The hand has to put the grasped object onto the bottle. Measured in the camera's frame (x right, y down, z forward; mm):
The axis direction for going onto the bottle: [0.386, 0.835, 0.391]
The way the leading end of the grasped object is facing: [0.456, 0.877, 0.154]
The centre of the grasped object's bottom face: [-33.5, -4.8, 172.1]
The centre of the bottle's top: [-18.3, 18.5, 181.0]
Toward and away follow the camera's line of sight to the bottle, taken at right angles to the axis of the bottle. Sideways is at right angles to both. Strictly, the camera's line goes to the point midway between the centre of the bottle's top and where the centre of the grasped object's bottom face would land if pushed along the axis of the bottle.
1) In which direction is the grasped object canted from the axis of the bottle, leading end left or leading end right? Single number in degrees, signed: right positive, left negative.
0
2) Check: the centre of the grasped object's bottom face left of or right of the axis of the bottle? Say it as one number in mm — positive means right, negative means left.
-3.5
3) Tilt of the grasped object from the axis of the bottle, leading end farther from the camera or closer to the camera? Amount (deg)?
14° closer
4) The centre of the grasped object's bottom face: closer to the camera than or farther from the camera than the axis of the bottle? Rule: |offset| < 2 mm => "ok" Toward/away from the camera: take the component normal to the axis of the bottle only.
farther
